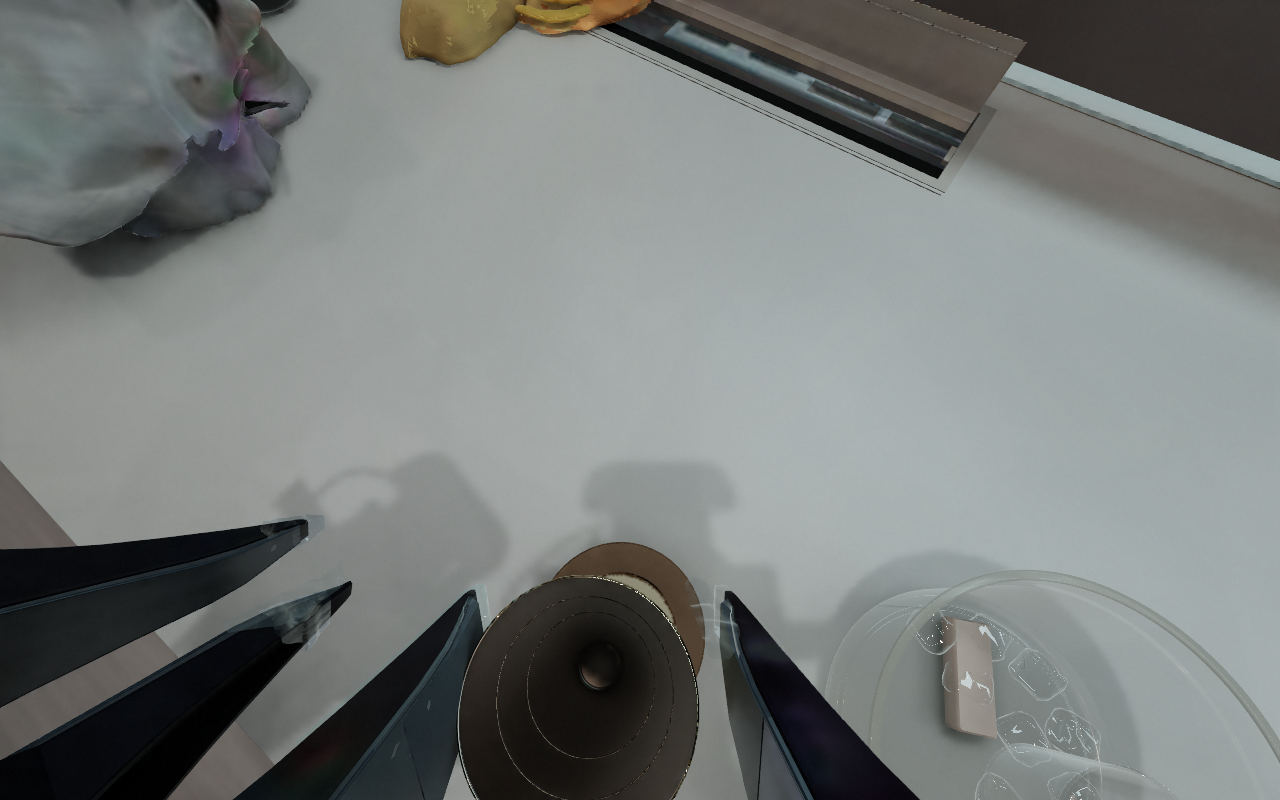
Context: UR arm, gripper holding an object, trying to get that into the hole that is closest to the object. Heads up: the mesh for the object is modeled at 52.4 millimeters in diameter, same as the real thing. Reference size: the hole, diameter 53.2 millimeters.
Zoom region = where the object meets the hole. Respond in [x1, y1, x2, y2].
[500, 520, 750, 770]
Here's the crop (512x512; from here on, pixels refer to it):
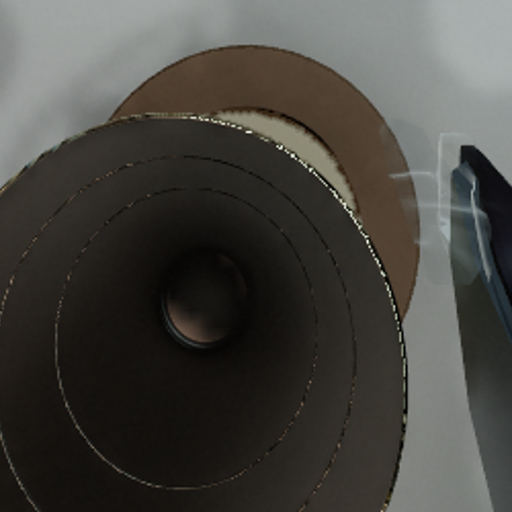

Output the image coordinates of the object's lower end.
[238, 242]

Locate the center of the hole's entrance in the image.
[244, 227]

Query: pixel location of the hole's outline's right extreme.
[358, 227]

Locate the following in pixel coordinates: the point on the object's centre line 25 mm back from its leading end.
[230, 255]

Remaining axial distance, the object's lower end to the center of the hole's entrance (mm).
Unclear from nearly end-on: probably 17 to 43 mm. A side view would help.

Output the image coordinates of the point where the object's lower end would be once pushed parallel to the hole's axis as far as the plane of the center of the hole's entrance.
[245, 231]

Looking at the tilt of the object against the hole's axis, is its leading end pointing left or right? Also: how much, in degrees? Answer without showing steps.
1 deg left

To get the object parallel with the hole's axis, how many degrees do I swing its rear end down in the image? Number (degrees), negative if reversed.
0

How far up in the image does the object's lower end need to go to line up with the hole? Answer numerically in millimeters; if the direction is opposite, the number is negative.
0.8

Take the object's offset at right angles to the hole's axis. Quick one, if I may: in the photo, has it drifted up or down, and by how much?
Down, 0.8 mm

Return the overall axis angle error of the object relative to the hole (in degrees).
1
